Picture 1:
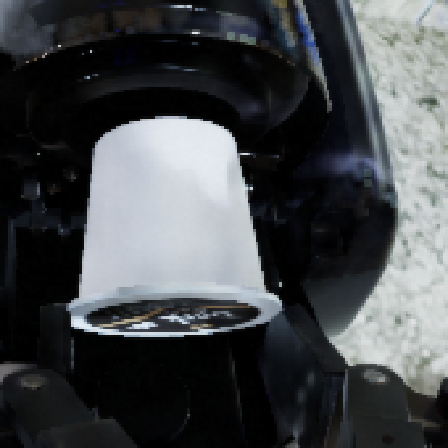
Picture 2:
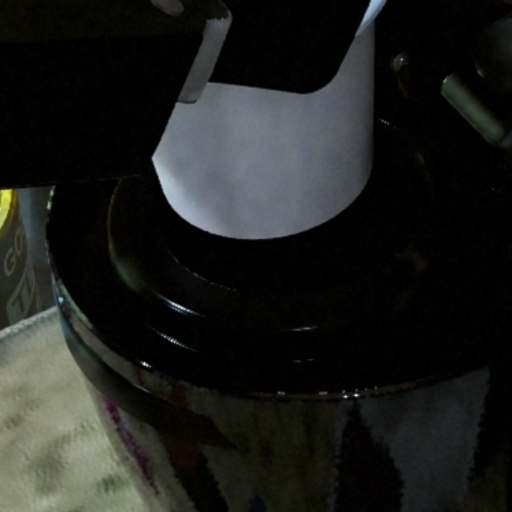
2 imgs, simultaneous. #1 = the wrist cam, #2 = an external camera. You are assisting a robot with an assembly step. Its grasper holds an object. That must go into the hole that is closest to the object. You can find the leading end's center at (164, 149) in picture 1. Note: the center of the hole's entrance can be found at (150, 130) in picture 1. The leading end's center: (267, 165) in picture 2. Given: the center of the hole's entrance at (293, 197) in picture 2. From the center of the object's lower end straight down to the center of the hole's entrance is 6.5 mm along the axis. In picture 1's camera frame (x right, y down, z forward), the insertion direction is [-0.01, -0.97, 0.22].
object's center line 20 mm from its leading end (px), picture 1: (169, 224)
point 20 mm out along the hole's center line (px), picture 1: (154, 203)
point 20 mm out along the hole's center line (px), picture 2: (279, 109)
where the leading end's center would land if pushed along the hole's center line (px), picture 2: (271, 193)
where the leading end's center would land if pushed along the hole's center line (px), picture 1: (163, 126)
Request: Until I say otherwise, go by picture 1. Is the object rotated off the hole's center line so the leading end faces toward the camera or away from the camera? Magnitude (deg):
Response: 0 deg
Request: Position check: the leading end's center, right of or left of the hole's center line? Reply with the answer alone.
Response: right
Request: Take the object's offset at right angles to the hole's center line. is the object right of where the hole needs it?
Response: yes
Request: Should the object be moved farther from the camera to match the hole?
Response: Yes
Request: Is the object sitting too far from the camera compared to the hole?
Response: No
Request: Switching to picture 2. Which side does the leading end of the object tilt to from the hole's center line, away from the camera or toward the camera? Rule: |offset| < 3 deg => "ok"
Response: ok
